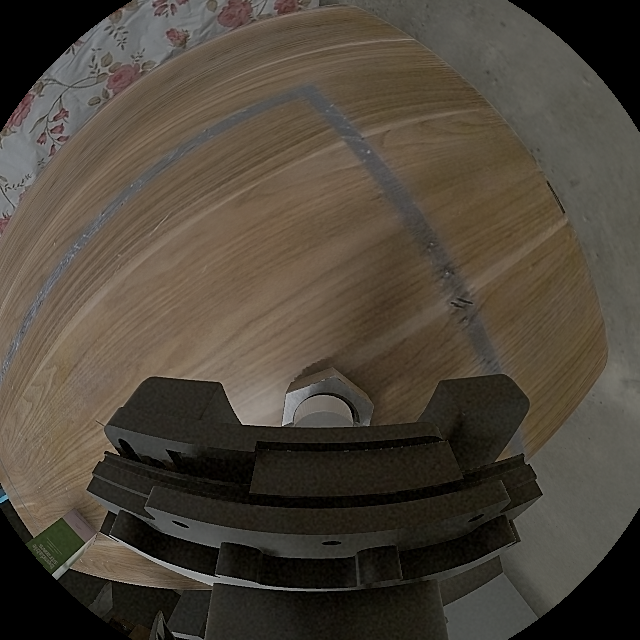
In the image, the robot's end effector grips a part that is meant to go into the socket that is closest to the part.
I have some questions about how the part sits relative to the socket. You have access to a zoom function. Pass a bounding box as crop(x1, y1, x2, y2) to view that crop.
crop(280, 340, 410, 470)
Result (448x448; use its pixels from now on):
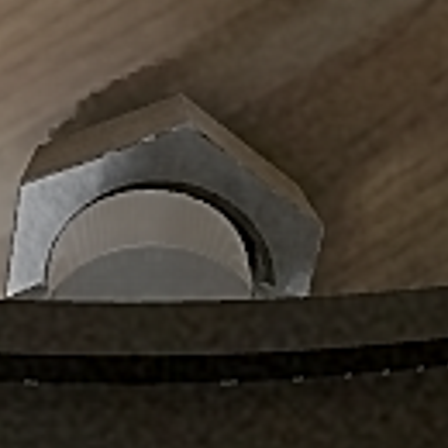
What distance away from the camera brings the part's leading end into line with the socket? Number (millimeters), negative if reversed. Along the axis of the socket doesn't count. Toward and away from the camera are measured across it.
6
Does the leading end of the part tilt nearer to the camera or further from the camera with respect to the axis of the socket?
nearer
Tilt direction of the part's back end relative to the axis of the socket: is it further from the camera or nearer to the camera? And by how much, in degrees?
further, 13.0°
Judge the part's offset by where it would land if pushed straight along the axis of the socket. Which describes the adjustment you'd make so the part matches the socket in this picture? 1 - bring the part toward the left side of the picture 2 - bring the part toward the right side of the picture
2
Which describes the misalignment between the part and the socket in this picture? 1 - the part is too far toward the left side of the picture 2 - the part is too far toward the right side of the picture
1
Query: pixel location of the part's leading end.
(148,273)
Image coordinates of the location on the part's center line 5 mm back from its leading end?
(149,288)
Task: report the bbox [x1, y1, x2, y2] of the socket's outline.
[53, 190, 264, 380]
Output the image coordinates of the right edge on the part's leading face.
(247,267)
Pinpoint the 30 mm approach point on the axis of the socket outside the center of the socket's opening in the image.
(162,358)
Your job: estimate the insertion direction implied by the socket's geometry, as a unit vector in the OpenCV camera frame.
[0.00, 0.01, 1.00]
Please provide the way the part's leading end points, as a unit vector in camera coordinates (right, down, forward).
[-0.01, -0.22, 0.98]
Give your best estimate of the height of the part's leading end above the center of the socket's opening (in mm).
6 mm
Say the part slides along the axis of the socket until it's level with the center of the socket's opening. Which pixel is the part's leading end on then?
(148,263)
